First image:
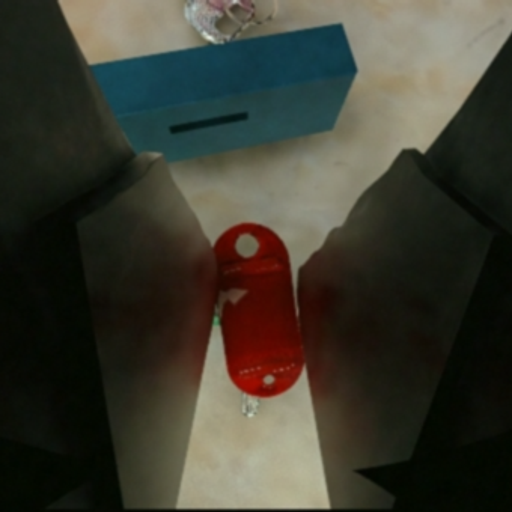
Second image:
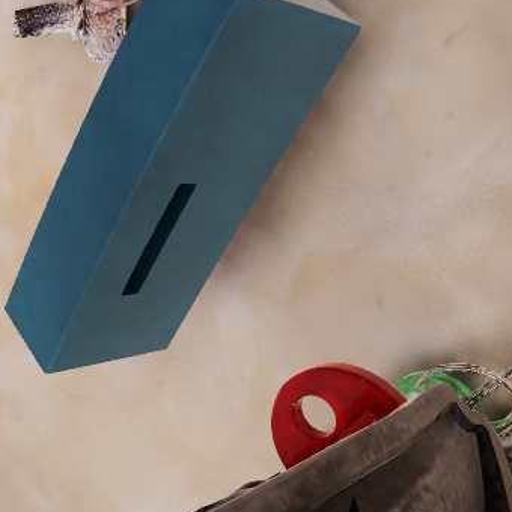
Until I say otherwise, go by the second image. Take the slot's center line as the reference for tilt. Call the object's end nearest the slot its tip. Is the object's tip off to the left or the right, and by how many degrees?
The left, 3°
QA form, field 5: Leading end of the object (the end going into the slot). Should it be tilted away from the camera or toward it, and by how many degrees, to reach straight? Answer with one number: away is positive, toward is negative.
11°
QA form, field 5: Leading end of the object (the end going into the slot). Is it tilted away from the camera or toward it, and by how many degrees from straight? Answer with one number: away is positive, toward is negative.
-11°
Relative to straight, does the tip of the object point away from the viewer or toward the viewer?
toward
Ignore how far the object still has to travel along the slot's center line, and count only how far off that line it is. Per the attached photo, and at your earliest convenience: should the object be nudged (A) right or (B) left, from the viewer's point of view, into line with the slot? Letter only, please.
B
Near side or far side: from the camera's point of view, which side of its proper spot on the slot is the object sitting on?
Near side
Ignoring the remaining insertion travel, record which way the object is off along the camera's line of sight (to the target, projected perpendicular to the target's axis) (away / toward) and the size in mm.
Toward, 2 mm
